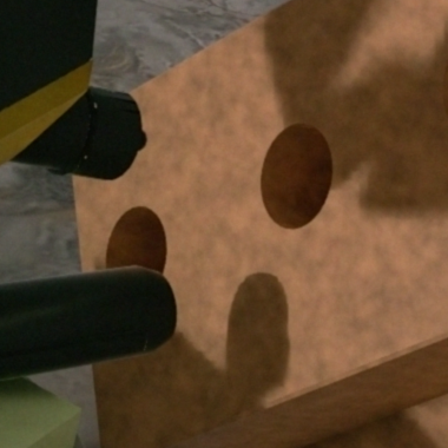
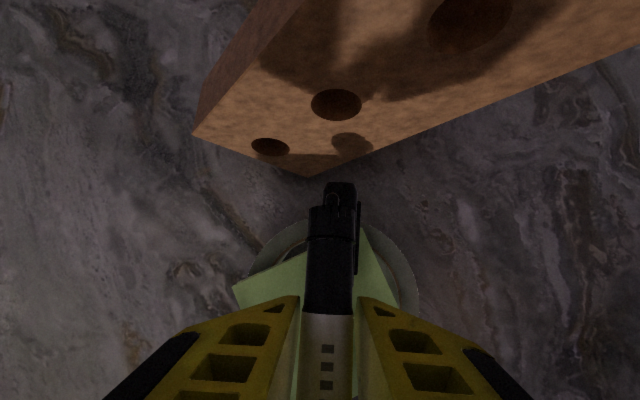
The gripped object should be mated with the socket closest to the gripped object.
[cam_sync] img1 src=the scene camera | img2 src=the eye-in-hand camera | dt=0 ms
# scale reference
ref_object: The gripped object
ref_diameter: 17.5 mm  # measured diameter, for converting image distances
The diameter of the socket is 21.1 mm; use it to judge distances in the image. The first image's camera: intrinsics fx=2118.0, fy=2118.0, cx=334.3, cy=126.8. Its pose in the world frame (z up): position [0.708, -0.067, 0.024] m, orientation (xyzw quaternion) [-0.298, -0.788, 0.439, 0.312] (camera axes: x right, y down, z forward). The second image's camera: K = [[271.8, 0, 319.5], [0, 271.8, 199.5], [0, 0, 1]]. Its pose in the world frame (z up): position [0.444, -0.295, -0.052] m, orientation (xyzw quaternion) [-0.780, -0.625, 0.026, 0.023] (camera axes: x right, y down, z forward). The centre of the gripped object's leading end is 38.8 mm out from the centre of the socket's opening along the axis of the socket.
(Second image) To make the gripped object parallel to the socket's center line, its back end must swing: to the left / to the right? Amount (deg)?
0°
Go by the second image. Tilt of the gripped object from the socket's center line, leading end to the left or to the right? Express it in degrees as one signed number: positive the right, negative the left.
0
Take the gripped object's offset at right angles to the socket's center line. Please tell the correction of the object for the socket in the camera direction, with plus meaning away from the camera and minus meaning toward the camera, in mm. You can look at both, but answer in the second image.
+1.9 mm
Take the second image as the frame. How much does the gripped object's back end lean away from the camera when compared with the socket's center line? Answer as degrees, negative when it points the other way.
-1
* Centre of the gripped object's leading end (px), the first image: (144, 141)
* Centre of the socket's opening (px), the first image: (295, 176)
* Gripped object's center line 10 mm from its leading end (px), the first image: (101, 133)
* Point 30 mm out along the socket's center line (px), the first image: (177, 156)
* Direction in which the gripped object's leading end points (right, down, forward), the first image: [0.72, 0.15, 0.67]
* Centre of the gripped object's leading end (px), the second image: (332, 193)
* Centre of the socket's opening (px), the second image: (336, 106)
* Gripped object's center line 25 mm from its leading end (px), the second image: (329, 262)
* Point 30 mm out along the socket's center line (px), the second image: (333, 172)
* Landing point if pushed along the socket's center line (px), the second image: (336, 103)
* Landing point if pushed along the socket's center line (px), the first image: (299, 167)
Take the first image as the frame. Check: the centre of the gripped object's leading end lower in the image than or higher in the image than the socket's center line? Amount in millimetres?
1.8 mm higher
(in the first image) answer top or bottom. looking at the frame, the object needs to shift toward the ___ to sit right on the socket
bottom
